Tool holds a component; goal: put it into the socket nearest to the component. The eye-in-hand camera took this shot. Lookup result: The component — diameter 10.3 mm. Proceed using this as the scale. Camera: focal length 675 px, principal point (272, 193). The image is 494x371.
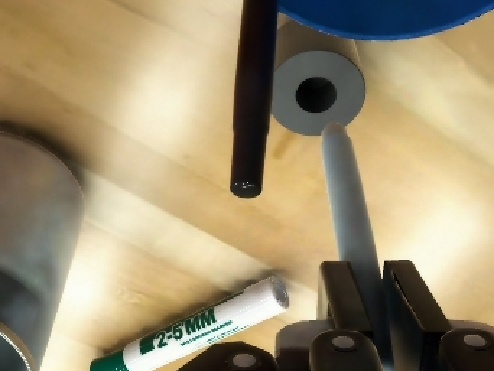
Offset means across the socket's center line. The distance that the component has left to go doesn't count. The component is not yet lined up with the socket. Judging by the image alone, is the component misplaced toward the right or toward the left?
Toward the right

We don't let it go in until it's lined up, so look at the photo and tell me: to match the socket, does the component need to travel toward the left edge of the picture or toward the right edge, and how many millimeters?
Toward the left edge, 4.1 mm

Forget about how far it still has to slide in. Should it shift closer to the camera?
Yes

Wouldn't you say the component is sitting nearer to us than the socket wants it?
No

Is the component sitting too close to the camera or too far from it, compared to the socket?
Too far
